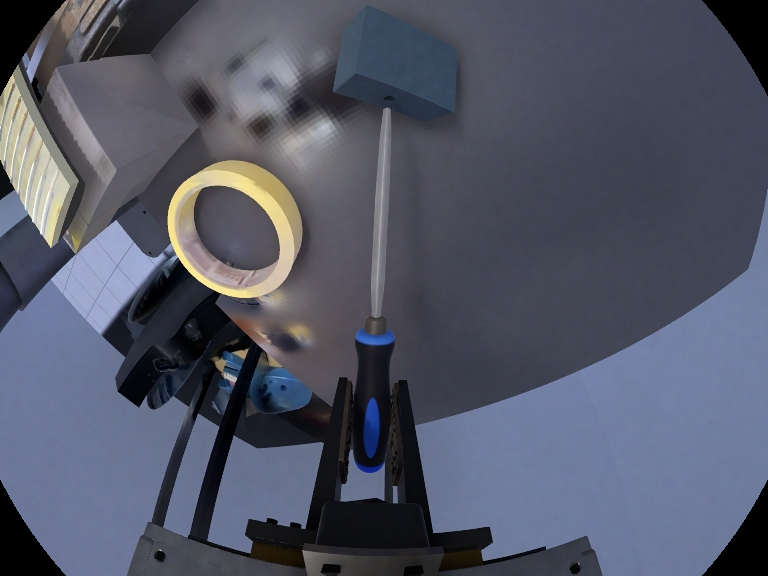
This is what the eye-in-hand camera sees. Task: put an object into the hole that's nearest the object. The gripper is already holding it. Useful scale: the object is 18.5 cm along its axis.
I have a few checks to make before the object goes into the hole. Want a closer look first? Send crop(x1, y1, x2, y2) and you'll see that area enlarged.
crop(340, 70, 440, 170)
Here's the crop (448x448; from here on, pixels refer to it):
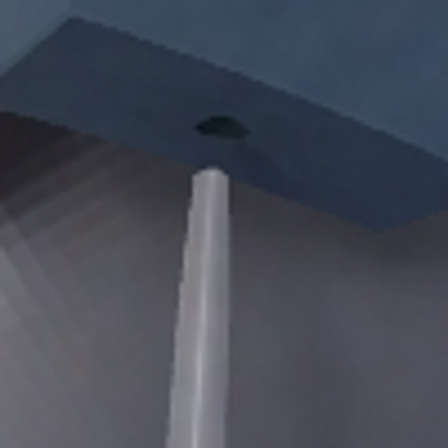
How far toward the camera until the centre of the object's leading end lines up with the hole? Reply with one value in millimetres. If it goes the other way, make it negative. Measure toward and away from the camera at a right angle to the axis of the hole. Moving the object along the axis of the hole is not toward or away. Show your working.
Leading end at (210, 175), hole at (225, 128)
Gap along the axis ≈ 6.6 mm
Pushed straight in, it lands at (216, 119)
Its miss has a component of 8.9 px toward the camera
Scale that way ≈ 4.15 px/mm
Offset = 8.9 / 4.15 = 2.1 mm
=> -2.1
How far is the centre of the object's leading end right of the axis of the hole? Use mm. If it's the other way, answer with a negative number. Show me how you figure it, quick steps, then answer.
Leading end at (210, 175), hole at (225, 128)
Gap along the axis ≈ 6.6 mm
Pushed straight in, it lands at (216, 119)
Its miss has a component of 9.6 px left
Scale that way ≈ 10.01 px/mm
Offset = 9.6 / 10.01 = 1.0 mm
=> -1.0
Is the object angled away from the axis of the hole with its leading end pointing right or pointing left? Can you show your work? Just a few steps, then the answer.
Leading end at (210, 175)
20 mm back along its center line: (199, 360)
If it were straight, that would be at (191, 359)
The difference has a component of 8.4 px right
At about 10.46 px/mm, that's 8.4 / 10.46 = 0.8 mm
Its tail end leans asin(0.8 / 20) = 2° that way, so its leading end points left
=> left
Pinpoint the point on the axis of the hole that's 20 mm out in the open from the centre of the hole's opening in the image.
(206, 304)
